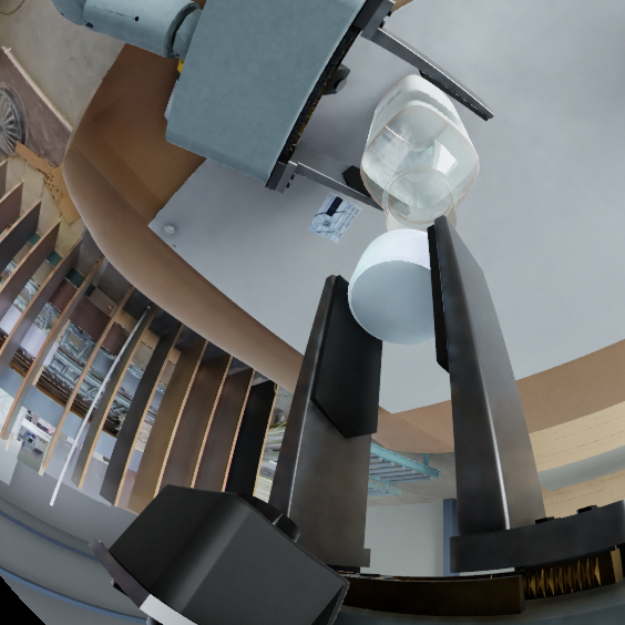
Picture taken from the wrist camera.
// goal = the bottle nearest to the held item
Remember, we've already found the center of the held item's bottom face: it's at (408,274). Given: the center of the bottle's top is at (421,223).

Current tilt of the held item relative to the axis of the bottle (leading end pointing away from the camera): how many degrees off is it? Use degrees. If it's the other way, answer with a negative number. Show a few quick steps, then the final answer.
If it were straight, the held item would be seen about 44° from end-on
It's seen about 32° from end-on
Its rear end leans 44 - 32 = 12° toward the camera, so its leading end points away from the camera
Final answer: +12

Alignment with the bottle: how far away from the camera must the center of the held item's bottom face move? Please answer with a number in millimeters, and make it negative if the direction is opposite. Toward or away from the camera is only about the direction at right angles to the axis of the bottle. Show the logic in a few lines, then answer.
Leading end at (408,274), bottle at (421,223)
Gap along the axis ≈ 37.0 mm
Pushed straight on, it lands at (408,218)
Its miss has a component of 5.5 px toward the camera
Scale that way ≈ 1.77 px/mm
Offset = 5.5 / 1.77 = 3.1 mm
Final answer: +3.1

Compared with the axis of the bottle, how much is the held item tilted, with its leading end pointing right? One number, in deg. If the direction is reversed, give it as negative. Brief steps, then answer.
Leading end at (408,274)
20 mm back along its center line: (401,305)
If it were straight, that would be at (408,314)
The difference has a component of 7.0 px left
At about 2.99 px/mm, that's 7.0 / 2.99 = 2.3 mm
Its rear end leans asin(2.3 / 20) = 7° that way, so its leading end points right
Final answer: +7
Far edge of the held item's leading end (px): (409,313)
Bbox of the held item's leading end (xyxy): [360, 228, 458, 313]
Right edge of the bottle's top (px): (456,222)
